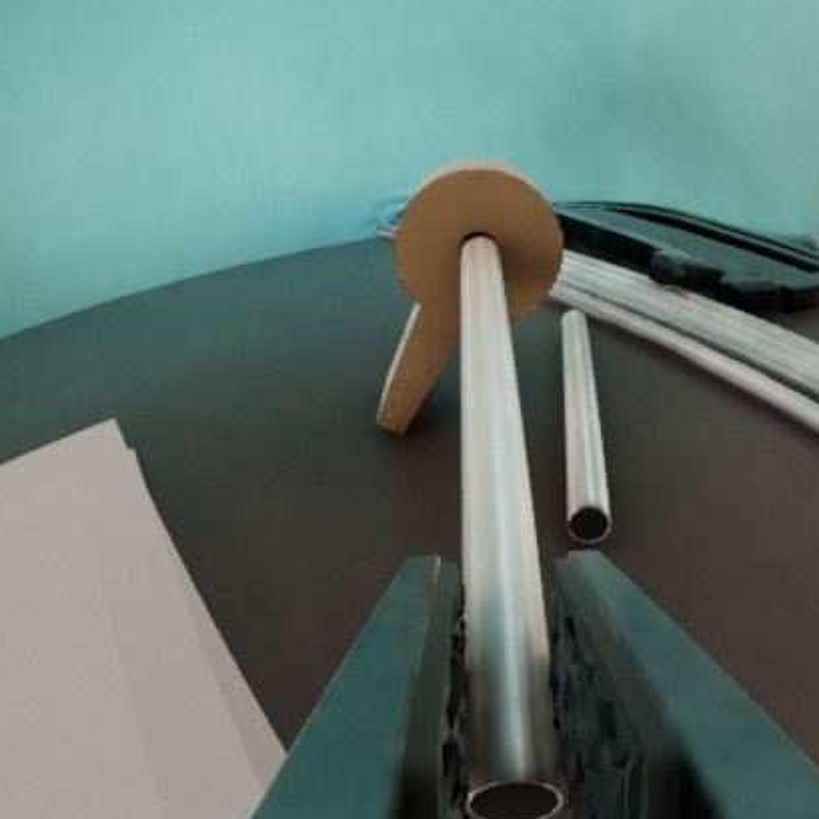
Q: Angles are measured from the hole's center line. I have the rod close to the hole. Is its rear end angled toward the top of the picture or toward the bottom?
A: Bottom
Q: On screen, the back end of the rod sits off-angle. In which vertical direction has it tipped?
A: Down
